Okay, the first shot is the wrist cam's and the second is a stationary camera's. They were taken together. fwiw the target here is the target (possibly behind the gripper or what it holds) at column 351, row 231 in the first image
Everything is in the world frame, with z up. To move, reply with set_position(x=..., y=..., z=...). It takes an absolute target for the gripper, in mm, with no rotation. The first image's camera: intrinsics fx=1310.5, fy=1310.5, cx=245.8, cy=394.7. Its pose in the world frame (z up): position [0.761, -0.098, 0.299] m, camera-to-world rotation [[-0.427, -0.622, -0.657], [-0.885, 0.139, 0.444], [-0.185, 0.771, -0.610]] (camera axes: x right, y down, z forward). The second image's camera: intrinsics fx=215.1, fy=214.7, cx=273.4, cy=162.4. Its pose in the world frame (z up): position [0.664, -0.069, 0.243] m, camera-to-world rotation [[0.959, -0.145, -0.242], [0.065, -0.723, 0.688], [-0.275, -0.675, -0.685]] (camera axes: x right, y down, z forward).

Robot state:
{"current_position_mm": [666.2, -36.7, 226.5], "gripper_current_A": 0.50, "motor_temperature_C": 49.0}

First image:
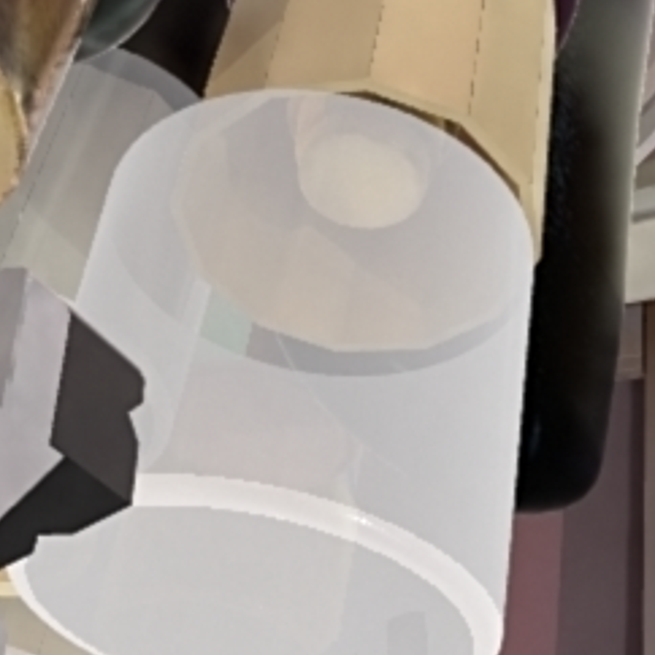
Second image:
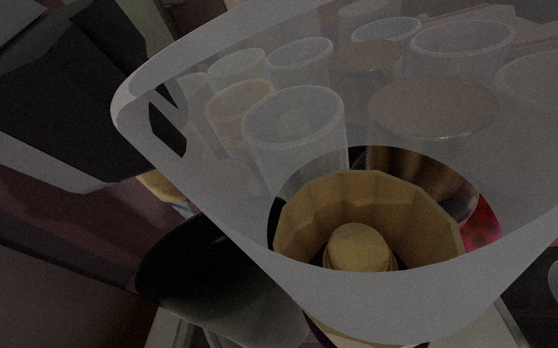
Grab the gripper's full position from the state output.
[666.2, -36.7, 226.5]
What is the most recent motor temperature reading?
49.0 C
